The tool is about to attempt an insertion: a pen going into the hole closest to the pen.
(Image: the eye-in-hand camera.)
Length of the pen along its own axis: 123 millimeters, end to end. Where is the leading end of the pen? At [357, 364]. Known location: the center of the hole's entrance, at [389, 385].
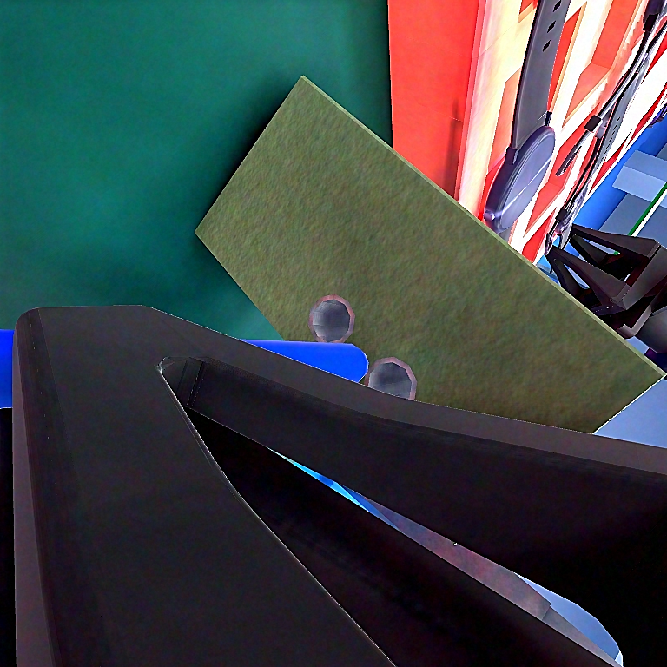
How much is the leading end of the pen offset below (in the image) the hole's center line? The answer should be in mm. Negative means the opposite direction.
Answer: -4.8

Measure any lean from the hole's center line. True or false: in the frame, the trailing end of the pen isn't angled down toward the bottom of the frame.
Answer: True

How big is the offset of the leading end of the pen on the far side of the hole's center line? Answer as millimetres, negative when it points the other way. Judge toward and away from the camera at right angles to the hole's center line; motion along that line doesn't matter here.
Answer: +2.5

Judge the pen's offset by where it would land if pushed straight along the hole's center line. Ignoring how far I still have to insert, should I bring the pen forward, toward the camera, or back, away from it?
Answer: I should bring it forward.

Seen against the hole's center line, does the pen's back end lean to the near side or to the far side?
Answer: Far side

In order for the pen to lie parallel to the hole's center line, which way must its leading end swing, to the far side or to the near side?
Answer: Far side

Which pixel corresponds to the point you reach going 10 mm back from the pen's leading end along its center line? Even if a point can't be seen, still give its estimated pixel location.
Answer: [320, 365]

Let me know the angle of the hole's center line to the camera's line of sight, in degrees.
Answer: 21°

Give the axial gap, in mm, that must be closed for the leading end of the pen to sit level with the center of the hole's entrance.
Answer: 9.0 mm

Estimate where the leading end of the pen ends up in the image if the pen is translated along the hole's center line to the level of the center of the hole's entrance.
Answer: [375, 363]

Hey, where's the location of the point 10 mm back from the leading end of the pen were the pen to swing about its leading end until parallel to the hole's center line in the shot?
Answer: [332, 366]
